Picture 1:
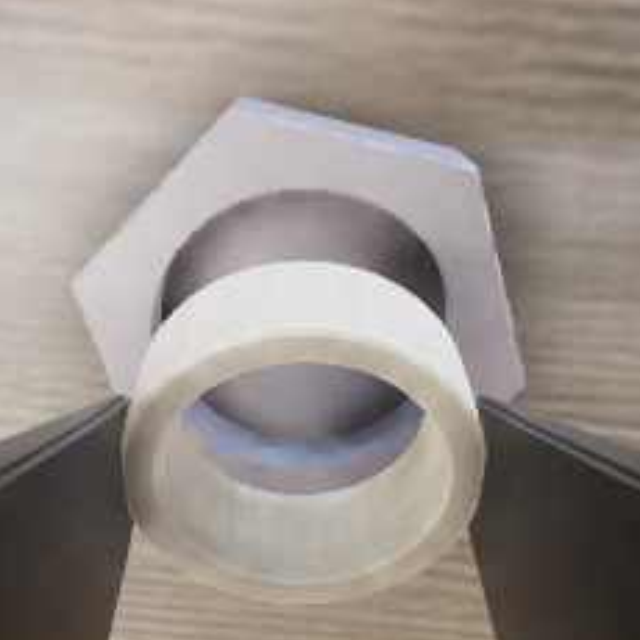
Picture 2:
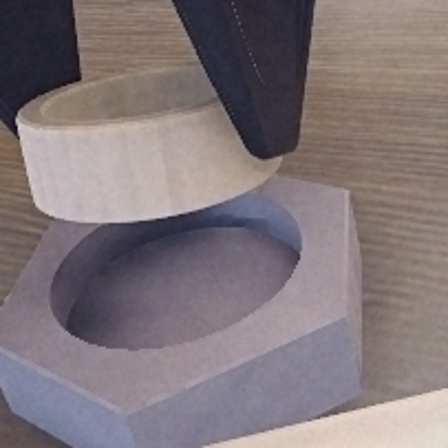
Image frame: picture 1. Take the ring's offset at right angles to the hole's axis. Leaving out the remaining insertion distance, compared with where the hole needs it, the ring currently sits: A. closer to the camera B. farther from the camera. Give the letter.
B

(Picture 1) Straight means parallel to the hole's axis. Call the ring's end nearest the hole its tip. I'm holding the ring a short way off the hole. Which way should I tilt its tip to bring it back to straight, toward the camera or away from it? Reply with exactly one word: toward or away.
away
